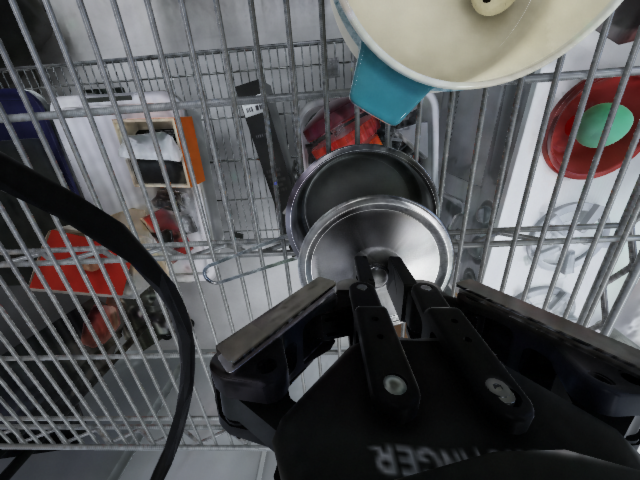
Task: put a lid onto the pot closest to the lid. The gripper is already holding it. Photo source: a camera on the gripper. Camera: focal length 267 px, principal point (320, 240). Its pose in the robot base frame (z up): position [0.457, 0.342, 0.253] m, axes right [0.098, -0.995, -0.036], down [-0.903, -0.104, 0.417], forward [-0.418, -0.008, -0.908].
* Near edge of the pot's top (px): (339, 147)
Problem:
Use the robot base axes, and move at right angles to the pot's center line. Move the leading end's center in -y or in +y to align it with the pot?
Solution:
+y
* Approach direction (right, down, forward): [0.04, -0.42, 0.91]
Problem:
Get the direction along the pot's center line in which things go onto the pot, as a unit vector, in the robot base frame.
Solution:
[0.00, 0.00, -1.00]
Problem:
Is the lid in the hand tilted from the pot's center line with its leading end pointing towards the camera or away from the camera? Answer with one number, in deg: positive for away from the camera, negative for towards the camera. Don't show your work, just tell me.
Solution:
-1
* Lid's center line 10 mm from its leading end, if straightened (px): (376, 277)
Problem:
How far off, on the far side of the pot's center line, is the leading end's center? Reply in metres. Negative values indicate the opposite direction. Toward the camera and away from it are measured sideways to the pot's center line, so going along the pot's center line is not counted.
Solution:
+0.027
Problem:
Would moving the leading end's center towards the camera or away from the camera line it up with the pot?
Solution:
Towards
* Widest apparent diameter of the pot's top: 156 px
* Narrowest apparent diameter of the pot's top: 143 px
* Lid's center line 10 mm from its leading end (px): (376, 277)
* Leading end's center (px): (374, 268)
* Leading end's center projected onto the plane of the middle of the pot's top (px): (371, 260)
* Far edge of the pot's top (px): (380, 286)
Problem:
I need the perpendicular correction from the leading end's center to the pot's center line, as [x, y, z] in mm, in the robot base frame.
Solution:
[25.2, 10.7, 0.0]
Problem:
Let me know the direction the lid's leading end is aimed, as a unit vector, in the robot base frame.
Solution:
[0.01, -0.01, -1.00]
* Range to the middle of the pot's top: 17.4 cm
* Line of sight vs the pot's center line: 22 deg
